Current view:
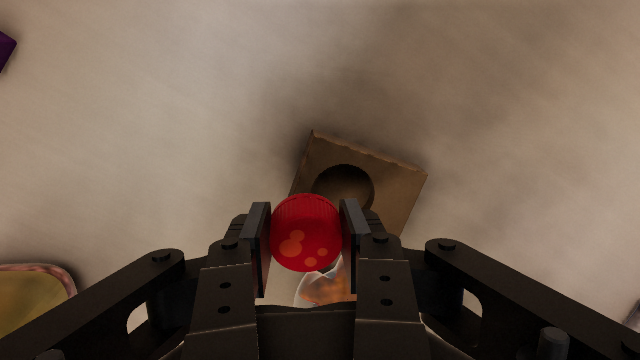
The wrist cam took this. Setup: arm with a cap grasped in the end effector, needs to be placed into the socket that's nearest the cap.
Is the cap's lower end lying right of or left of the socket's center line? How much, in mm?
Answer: 20 mm left
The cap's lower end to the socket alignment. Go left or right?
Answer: right
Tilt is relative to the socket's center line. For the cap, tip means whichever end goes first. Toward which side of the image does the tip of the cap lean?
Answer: Right
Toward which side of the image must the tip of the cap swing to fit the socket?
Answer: Left
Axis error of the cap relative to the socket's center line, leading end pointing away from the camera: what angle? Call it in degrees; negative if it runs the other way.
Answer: -10
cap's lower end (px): (305, 222)
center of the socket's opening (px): (342, 195)
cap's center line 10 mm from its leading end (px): (306, 237)
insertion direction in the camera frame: [-0.08, -0.32, 0.95]
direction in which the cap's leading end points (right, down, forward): [-0.06, -0.49, 0.87]
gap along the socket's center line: 30 mm
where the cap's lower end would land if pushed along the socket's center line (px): (302, 196)
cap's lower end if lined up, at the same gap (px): (352, 220)
